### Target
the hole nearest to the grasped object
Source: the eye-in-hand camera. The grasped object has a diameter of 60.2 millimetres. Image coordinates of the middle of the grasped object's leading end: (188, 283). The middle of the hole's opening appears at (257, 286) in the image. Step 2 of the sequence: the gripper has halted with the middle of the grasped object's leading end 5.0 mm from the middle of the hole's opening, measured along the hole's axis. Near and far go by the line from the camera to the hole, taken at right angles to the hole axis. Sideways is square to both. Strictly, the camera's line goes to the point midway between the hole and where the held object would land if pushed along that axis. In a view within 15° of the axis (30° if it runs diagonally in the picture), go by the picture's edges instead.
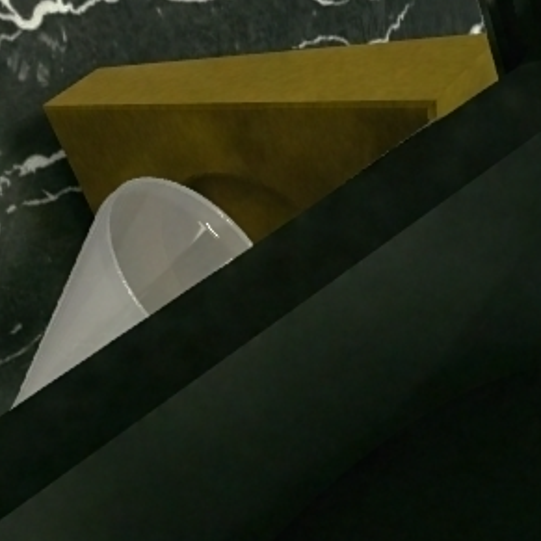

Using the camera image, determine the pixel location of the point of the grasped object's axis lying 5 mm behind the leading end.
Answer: (176, 294)
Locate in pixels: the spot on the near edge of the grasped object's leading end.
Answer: (239, 226)
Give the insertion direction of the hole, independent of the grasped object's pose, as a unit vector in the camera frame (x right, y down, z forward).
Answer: [0.68, -0.63, 0.37]
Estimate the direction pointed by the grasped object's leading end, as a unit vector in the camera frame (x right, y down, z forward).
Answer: [0.69, -0.59, 0.42]
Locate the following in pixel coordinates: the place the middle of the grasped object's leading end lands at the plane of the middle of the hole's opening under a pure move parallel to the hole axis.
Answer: (201, 271)
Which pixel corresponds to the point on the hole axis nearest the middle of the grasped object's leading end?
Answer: (244, 299)
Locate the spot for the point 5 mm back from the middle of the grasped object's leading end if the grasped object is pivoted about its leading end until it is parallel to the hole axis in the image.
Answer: (176, 295)
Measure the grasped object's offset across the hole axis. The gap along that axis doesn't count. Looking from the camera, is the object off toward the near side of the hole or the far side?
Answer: Far side
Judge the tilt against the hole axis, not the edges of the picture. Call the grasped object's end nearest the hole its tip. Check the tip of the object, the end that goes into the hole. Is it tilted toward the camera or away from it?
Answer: Away from it
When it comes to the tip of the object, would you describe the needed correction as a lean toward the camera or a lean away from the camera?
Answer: Toward
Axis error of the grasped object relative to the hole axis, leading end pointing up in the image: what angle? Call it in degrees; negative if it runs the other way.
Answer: -2
